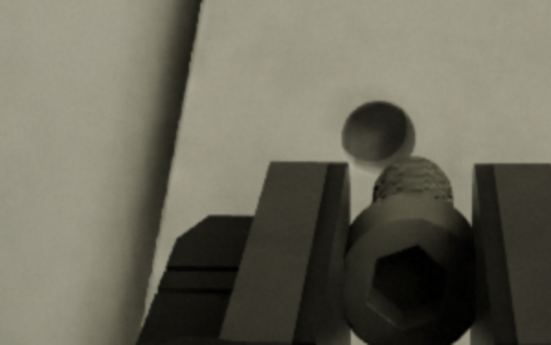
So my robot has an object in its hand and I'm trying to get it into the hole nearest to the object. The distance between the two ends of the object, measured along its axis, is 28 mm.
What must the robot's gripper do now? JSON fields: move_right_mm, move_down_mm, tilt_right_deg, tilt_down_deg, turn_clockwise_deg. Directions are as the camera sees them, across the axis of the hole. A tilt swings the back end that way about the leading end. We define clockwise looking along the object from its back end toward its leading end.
{"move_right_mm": -0.7, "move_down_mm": -0.3, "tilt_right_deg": 6, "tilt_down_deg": -6, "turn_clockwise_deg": 0}
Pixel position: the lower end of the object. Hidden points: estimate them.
(413,195)
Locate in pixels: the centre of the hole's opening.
(378,138)
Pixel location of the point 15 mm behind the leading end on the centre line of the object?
(411,241)
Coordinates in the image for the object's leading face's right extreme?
(453,195)
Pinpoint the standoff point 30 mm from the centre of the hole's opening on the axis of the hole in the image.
(402,184)
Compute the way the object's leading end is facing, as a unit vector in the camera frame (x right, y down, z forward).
[0.00, -0.13, 0.99]
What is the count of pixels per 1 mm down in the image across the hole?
8.4
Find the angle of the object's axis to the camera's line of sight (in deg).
16
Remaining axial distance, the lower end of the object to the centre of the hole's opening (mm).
Can't tell exactly when looking along the axis: roughly 28 to 51 mm. A look from the side would settle it.
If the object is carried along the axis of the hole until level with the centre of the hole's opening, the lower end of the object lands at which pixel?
(383,141)
